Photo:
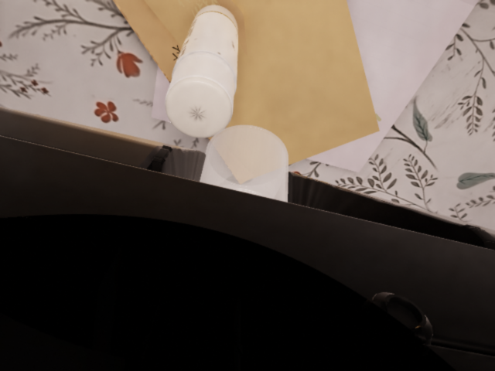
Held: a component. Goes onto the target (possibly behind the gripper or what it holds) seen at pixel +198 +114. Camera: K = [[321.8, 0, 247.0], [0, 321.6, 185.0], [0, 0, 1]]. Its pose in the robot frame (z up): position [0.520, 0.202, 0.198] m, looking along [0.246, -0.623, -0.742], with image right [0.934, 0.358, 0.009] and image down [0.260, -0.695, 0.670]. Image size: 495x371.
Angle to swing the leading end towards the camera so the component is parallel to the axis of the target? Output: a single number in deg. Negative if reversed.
-5

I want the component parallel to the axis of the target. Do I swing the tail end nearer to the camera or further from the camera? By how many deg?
nearer, 5°

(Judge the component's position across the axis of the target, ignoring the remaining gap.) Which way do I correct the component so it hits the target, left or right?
left

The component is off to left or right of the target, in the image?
Right

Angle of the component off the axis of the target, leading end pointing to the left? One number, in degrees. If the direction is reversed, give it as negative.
-4

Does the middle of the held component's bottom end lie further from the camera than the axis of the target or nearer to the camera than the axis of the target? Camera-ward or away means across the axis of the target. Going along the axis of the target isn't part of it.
further

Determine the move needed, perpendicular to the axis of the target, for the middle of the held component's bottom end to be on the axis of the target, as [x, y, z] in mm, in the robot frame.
[-17.8, 0.7, 0.0]

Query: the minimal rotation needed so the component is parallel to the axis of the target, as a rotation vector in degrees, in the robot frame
[-6, 3, 0]

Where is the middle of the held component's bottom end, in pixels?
(246, 158)

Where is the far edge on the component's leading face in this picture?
(242, 186)

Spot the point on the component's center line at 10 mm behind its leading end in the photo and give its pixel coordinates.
(244, 181)

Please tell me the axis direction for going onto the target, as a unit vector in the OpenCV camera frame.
[-0.01, -0.67, 0.74]

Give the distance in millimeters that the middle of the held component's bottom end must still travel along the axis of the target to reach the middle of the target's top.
15.5 mm

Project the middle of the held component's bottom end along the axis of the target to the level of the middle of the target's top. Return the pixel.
(246, 131)
